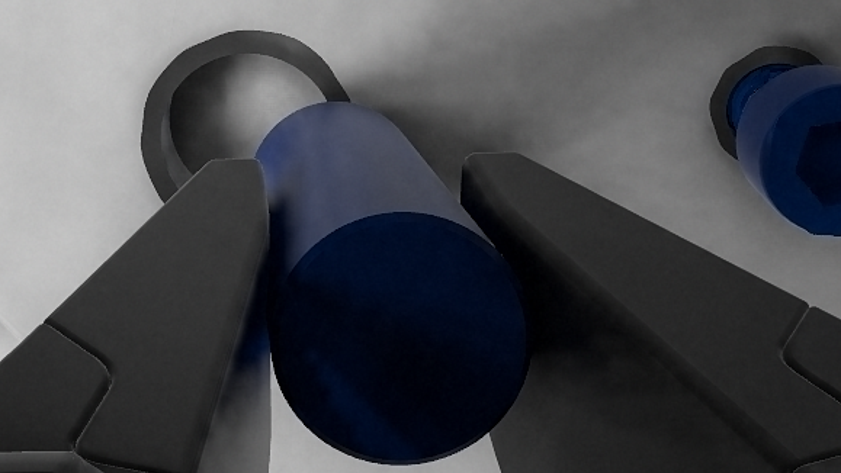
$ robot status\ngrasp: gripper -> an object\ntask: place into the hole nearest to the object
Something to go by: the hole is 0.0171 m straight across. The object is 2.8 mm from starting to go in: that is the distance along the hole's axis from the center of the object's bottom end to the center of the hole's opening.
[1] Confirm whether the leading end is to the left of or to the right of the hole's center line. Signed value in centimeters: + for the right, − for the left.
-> 0.9
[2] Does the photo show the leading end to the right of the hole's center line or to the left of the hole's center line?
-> right
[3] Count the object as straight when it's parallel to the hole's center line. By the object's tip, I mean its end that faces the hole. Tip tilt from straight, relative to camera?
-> 5.8° away from the camera.
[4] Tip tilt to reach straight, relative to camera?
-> 5.8° toward the camera.
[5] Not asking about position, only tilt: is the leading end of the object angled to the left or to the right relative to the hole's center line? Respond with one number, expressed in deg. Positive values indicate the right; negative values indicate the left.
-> -4.5
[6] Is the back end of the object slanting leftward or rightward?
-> It slants rightward.
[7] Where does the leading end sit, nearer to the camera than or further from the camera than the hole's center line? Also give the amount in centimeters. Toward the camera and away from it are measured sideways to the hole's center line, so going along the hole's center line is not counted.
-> further, 0.3 cm
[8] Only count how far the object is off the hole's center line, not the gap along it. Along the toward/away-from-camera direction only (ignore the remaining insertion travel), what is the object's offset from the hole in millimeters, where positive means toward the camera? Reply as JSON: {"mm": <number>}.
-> {"mm": -3}
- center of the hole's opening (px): [248, 139]
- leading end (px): [334, 184]
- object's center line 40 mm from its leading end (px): [384, 301]
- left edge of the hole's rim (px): [160, 128]
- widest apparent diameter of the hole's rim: 176 px
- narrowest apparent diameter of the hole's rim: 169 px
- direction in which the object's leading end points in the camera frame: [0.02, -0.13, 0.99]
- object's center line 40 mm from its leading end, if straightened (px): [331, 352]
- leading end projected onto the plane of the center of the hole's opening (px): [334, 176]
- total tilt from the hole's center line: 7.3°
